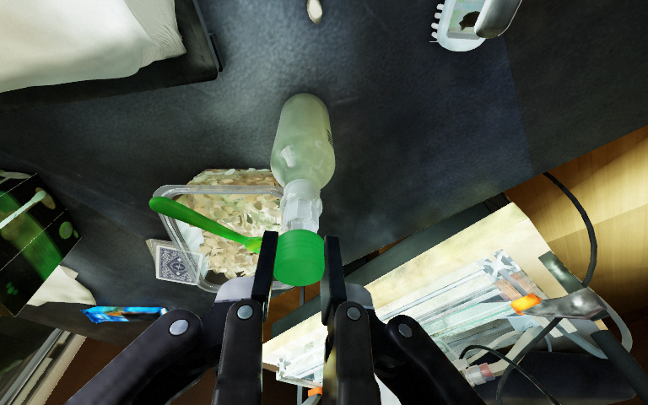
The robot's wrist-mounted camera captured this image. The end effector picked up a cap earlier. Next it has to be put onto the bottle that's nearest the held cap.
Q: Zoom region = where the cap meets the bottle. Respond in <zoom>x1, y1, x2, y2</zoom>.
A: <zoom>260, 200, 360, 300</zoom>
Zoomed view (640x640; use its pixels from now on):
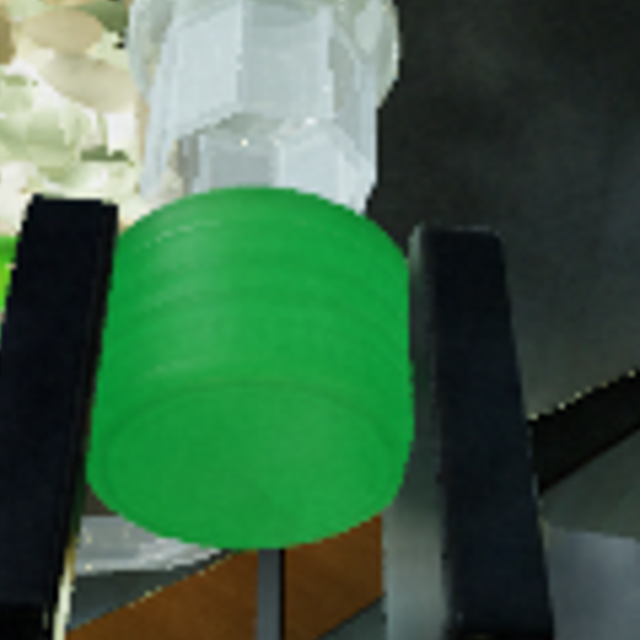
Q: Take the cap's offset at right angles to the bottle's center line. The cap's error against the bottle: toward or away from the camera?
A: Away
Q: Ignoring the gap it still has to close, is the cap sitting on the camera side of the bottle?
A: No
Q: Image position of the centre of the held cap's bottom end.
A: (254, 276)
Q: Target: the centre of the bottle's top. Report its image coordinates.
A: (258, 185)
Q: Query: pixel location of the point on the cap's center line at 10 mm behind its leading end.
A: (251, 379)
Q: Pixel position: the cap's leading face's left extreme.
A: (98, 274)
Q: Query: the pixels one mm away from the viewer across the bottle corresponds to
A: 8.2
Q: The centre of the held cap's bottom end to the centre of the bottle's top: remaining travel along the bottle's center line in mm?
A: 8.7 mm
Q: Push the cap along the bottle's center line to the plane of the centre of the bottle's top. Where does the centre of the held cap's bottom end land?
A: (257, 198)
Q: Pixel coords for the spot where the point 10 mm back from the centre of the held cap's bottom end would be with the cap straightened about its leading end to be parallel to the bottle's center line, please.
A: (250, 376)
